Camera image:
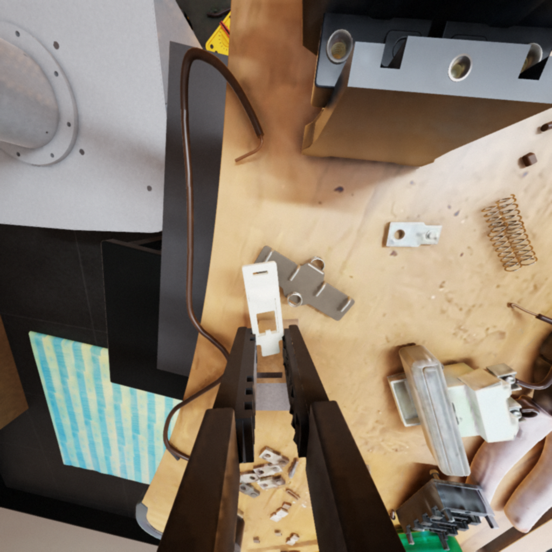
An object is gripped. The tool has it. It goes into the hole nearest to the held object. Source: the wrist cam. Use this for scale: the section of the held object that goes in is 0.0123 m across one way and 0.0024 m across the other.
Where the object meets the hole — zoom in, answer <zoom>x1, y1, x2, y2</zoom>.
<zoom>190, 240, 370, 420</zoom>
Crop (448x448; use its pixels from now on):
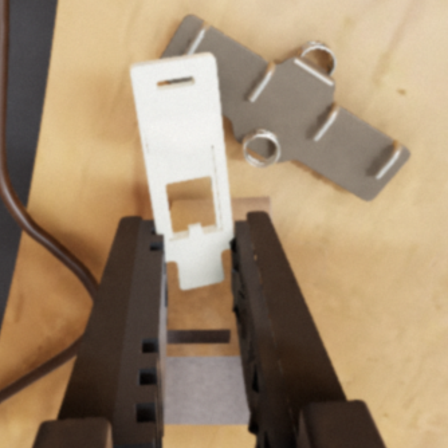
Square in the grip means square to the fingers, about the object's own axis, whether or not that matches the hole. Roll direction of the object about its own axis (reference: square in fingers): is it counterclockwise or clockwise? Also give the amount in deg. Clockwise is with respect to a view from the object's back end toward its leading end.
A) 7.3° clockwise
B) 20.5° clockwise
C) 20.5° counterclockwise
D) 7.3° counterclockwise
D
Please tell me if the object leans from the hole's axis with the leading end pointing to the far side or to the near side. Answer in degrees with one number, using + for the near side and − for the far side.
-0.8
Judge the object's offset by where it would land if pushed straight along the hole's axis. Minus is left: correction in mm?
-2.7 mm
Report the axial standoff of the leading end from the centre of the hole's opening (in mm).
11.3
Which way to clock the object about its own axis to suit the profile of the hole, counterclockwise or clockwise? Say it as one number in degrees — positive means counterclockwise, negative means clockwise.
-16.0
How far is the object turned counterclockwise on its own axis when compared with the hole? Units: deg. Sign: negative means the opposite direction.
16.0
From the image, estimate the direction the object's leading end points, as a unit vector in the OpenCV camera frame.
[0.10, 0.94, 0.32]
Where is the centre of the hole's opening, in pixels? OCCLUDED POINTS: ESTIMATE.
(193, 336)
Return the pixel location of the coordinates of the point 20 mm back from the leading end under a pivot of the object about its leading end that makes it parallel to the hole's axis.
(187, 176)
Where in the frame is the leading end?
(201, 281)
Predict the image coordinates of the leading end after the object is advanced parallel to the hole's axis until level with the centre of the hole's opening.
(208, 334)
